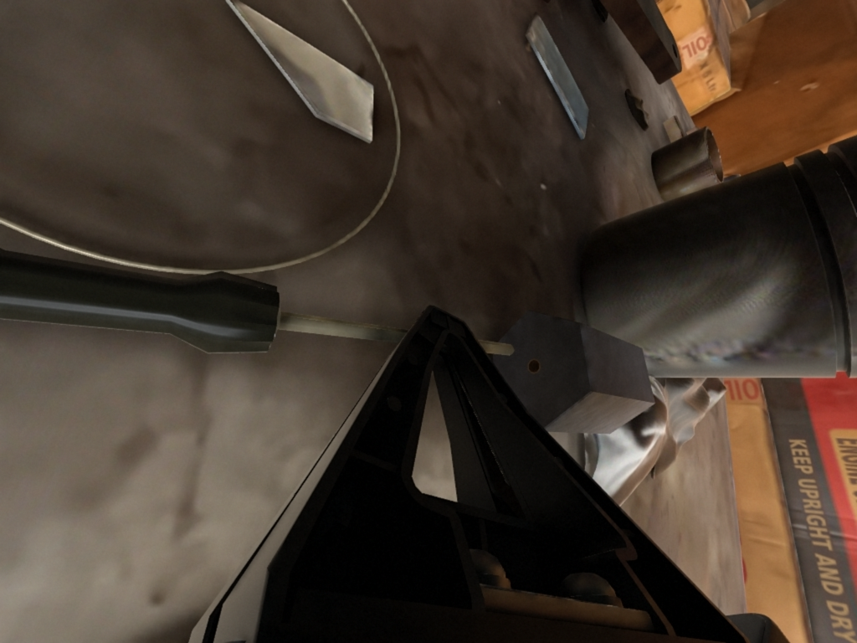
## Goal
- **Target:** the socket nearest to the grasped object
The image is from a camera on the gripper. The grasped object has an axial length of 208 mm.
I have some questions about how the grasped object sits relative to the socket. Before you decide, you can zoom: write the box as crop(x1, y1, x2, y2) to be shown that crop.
crop(480, 300, 580, 400)
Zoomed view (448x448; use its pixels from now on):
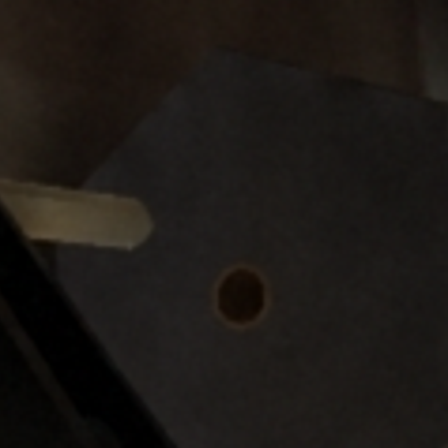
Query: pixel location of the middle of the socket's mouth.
[240, 296]
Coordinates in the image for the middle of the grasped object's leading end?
[153, 226]
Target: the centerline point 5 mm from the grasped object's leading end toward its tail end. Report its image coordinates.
[112, 220]
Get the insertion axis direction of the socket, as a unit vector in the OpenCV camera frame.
[0.79, 0.22, 0.57]
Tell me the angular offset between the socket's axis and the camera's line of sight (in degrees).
36°
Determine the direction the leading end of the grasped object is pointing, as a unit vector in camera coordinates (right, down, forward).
[0.80, 0.14, 0.58]
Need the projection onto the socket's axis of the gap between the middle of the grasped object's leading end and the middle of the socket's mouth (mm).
13 mm
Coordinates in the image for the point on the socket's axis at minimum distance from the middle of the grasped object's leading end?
[144, 274]
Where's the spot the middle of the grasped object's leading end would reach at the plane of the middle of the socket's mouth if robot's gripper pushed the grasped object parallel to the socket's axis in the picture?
[249, 250]
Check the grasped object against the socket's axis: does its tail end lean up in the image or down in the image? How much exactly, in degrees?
down, 5°
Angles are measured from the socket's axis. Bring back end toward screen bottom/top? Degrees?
Toward screen top, 5°
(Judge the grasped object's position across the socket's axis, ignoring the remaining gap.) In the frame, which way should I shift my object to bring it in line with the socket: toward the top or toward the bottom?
bottom
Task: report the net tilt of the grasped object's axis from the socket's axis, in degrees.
5°
